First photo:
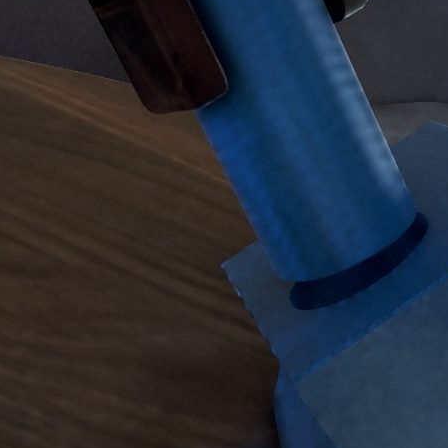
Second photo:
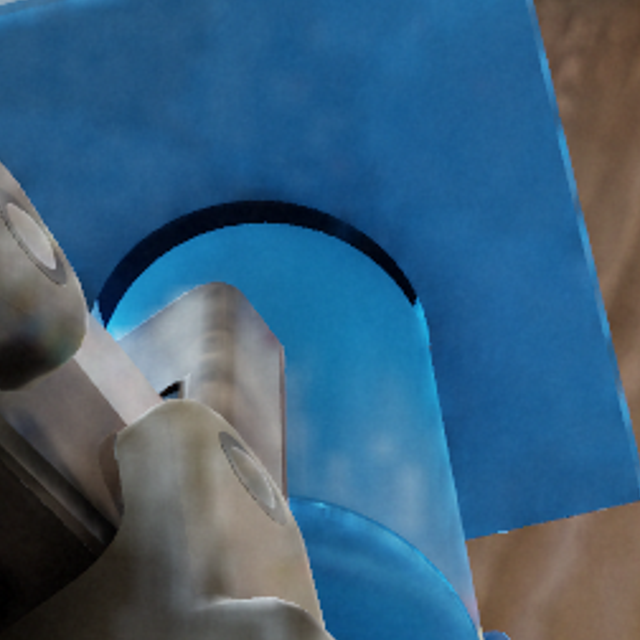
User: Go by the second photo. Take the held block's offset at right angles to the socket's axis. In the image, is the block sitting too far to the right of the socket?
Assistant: Yes
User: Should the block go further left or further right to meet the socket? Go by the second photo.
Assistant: left
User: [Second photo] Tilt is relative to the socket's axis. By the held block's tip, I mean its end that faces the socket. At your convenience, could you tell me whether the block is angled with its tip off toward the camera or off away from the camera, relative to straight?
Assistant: Away
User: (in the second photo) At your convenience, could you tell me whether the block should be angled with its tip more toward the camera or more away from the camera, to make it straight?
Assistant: Toward
